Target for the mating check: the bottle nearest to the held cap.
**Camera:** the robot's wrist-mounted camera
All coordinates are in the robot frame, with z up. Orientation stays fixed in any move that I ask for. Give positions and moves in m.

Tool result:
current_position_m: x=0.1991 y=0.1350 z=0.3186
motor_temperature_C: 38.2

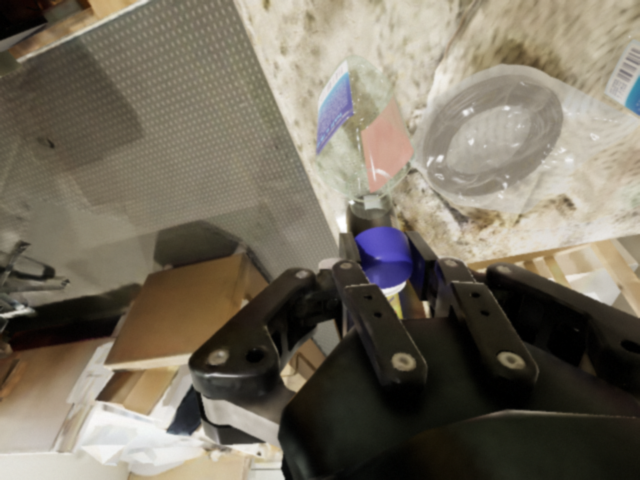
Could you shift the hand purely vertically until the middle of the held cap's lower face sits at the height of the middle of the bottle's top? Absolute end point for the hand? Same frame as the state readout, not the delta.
x=0.1991 y=0.1350 z=0.2863
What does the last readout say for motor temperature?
38.2 C
